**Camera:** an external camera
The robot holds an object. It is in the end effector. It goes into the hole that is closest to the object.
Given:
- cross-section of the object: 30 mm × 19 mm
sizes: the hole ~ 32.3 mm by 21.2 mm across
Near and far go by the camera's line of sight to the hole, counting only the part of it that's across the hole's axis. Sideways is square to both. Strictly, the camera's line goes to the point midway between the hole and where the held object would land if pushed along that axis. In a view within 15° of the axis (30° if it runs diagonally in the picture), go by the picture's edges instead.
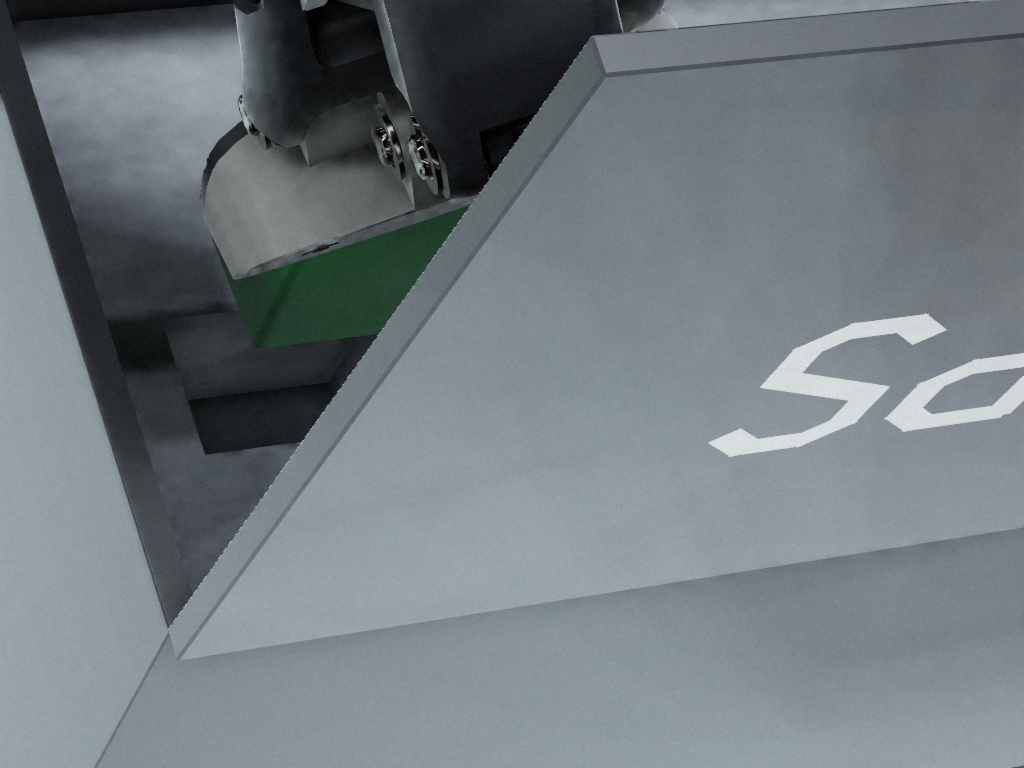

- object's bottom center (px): [332, 282]
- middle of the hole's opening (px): [293, 372]
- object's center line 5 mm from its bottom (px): [343, 260]
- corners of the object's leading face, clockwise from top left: [206, 236], [409, 213], [457, 328], [251, 354]
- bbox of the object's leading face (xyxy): [206, 213, 457, 354]
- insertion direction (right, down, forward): [-0.32, 0.50, 0.80]
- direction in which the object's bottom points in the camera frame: [-0.32, 0.55, 0.77]
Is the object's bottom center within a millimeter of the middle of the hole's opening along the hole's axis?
no
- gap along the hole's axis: 15 mm
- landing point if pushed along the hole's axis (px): [300, 341]
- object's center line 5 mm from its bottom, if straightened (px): [343, 262]
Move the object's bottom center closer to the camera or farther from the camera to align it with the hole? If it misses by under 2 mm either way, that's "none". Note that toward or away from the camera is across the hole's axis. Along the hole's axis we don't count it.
closer
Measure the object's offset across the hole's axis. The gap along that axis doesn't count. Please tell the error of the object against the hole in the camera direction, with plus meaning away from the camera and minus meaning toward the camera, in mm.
+5 mm
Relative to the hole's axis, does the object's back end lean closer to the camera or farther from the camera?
farther
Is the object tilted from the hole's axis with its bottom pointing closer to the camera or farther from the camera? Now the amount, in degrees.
closer, 3 deg
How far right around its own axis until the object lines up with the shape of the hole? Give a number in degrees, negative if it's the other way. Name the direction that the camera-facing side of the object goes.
-1
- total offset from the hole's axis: 5 mm
